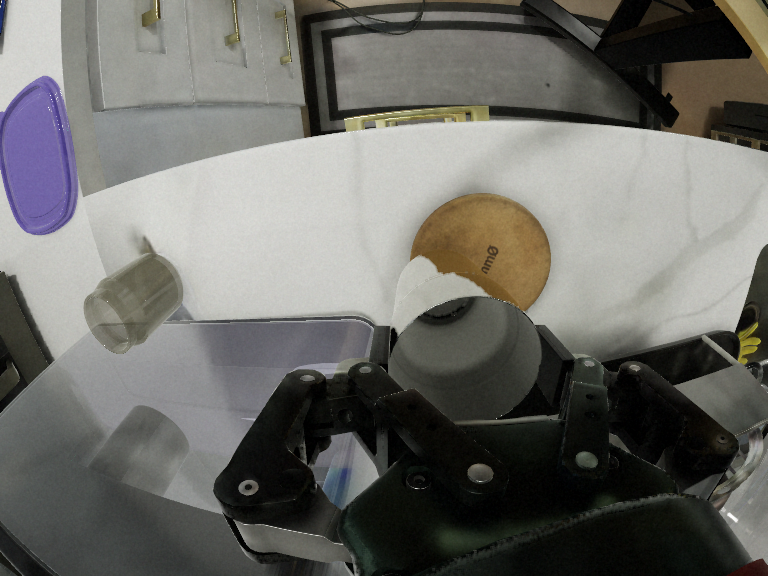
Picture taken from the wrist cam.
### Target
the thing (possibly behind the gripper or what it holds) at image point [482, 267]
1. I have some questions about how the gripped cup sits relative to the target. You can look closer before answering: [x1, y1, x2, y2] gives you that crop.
[260, 130, 640, 510]
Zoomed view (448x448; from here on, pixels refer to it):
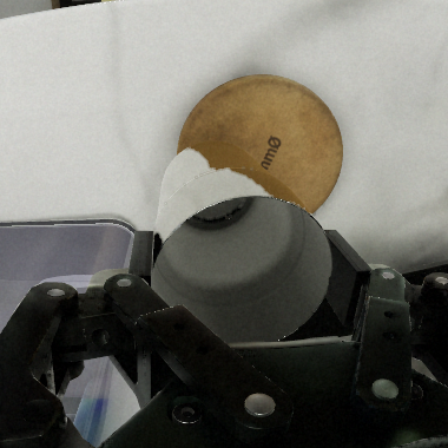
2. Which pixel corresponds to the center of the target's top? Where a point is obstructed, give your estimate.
[262, 162]
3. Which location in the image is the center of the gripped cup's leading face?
[210, 185]
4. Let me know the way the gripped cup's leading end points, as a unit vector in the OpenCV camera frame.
[0.01, -0.36, 0.93]
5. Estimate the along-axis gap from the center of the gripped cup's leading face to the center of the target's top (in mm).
10.2 mm
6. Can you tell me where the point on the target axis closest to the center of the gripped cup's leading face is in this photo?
[265, 169]
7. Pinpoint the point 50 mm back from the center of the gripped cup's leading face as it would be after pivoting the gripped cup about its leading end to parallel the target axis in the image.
[213, 233]
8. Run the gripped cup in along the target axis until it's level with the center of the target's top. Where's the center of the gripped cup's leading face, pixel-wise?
[210, 177]
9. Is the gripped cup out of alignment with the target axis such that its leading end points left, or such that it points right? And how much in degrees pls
Left, 7°
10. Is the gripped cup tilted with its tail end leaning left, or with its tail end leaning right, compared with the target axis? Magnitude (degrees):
Right, 7°
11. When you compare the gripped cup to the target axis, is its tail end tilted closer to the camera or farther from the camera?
Closer
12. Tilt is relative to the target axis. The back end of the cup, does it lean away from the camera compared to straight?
No
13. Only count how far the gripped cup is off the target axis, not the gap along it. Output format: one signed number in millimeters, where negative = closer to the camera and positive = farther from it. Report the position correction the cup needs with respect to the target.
-2.7
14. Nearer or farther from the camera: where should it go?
nearer
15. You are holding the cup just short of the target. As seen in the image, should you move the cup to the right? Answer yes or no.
Yes
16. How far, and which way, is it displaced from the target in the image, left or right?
31.8 mm left
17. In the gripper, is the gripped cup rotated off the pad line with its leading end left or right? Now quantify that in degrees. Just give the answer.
Left, 1°
